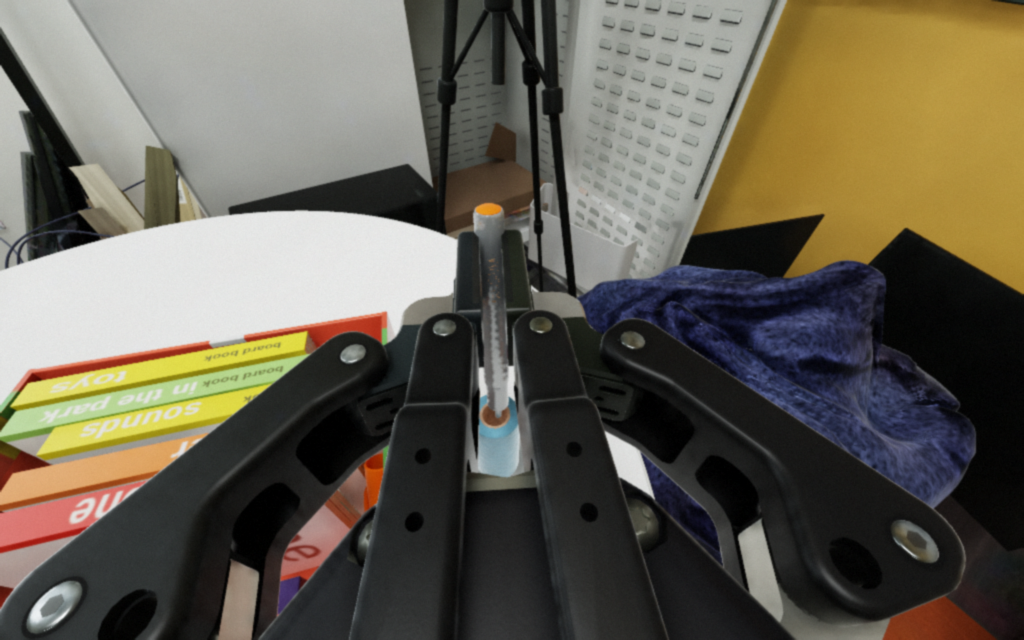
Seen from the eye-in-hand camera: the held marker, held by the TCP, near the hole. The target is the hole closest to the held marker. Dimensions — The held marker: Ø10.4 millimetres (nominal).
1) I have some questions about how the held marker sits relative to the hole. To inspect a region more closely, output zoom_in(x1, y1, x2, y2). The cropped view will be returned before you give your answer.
zoom_in(430, 360, 550, 480)
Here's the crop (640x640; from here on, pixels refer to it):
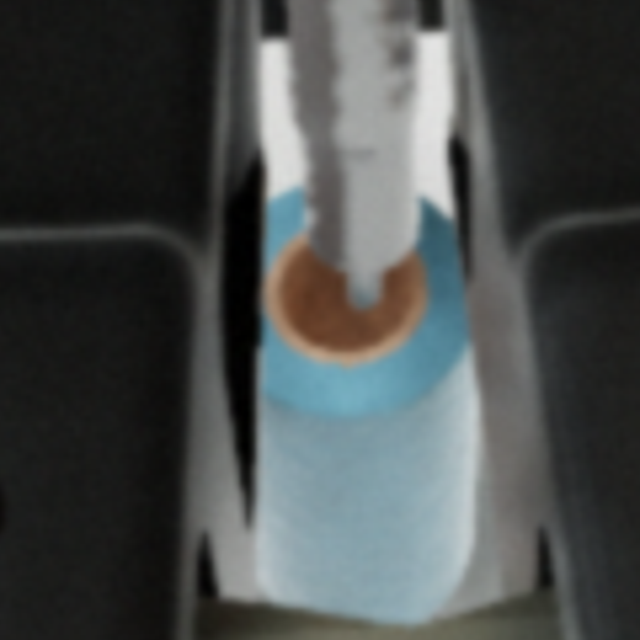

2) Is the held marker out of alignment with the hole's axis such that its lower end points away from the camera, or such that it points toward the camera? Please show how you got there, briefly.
If it were straight, the held marker would be seen about 30° from end-on
It's seen about 35° from end-on
Its top leans 35 - 30 = 5° away from the camera, so its lower end points toward the camera
Answer: toward

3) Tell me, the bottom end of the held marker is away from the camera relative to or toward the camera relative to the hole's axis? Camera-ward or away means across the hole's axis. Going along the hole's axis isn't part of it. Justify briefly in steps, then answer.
Lower end at (364, 302), hole at (346, 289)
Gap along the axis ≈ 5.7 mm
Pushed straight in, it lands at (366, 335)
Its miss has a component of 47.0 px toward the camera
Scale that way ≈ 10.14 px/mm
Offset = 47.0 / 10.14 = 4.6 mm
Answer: toward

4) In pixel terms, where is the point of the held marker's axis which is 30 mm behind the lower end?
(353, 69)

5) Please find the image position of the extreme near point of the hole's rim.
(349, 352)

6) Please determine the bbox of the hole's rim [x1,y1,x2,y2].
[279, 230, 414, 352]

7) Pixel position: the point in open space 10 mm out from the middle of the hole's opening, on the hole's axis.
(343, 230)
